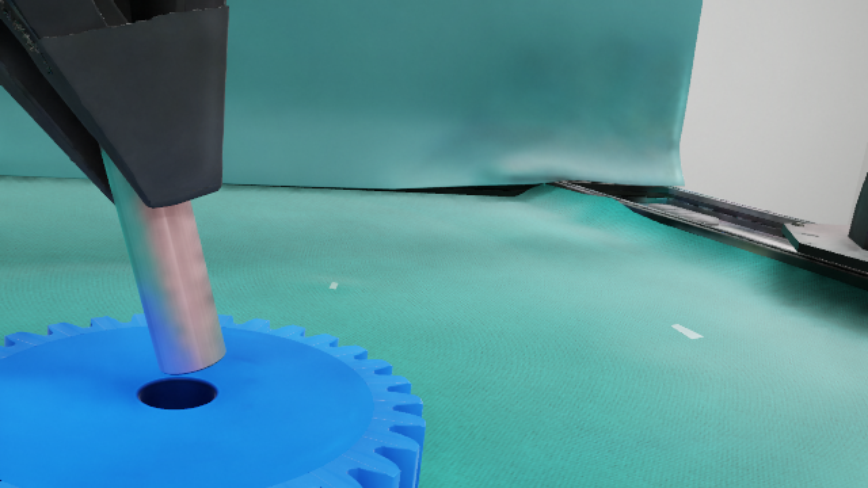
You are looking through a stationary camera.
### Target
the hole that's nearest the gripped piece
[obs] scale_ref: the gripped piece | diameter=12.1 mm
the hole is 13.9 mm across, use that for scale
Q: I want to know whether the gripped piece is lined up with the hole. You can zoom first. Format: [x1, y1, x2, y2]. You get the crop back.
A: [0, 90, 360, 450]
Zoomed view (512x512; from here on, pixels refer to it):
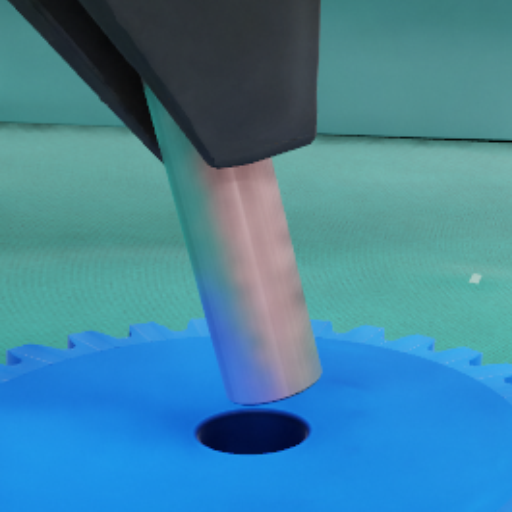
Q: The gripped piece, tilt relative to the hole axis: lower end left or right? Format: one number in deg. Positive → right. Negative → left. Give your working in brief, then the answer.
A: Lower end at x=275, y=385
20 mm back along its center line: x=238, y=239
If it were straight, that would be at x=282, y=236
The difference has a component of 43.8 px left
At about 8.46 px/mm, that's 43.8 / 8.46 = 5.2 mm
Its back end leans asin(5.2 / 20) = 15° that way, so its lower end points right
Answer: 15
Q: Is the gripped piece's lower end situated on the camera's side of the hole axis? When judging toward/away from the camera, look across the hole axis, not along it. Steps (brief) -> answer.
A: Lower end at x=275, y=385, hole at x=253, y=430
Gap along the axis ≈ 9.7 mm
Pushed straight in, it lands at x=272, y=453
Its miss has a component of 24.0 px towards the camera
Scale that way ≈ 3.24 px/mm
Offset = 24.0 / 3.24 = 7.4 mm
Answer: yes
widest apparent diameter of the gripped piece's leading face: 99 px
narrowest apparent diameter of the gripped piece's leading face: 34 px
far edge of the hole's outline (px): x=255, y=409
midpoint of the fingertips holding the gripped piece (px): x=207, y=128
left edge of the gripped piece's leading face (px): x=227, y=396
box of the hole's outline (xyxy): [199, 409, 306, 452]
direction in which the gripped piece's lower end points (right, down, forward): [0.14, 0.95, 0.29]
